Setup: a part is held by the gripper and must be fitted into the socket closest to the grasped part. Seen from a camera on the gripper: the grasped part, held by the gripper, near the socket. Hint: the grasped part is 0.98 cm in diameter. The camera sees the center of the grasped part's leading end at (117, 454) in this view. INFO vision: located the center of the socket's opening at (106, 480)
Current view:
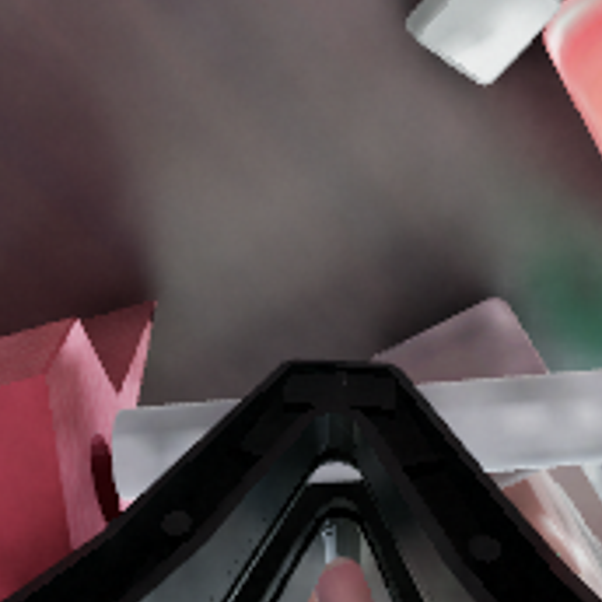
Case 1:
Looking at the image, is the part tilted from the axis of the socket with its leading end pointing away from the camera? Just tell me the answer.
No

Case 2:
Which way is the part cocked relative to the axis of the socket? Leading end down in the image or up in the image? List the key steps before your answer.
Leading end at (117, 454)
50 mm back along its center line: (551, 419)
If it were straight, that would be at (537, 337)
The difference has a component of 84.2 px down in the image
At about 9.46 px/mm, that's 84.2 / 9.46 = 8.9 mm
Its rear end leans asin(8.9 / 50) = 10° that way, so its leading end points up in the image
=> Up

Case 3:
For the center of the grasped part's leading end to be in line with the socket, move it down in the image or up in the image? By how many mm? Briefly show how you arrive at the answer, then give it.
Leading end at (117, 454), socket at (106, 480)
Gap along the axis ≈ 2.8 mm
Pushed straight in, it lands at (94, 460)
Its miss has a component of 22.6 px up in the image
Scale that way ≈ 9.07 px/mm
Offset = 22.6 / 9.07 = 2.5 mm
=> 2.5 mm down

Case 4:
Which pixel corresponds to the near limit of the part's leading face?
(110, 456)

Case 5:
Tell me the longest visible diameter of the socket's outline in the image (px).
103

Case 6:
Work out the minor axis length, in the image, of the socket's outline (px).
25

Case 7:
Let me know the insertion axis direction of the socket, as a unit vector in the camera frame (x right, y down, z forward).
[-0.96, 0.28, 0.04]

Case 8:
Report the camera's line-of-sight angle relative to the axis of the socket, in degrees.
76

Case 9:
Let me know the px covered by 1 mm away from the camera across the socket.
2.2
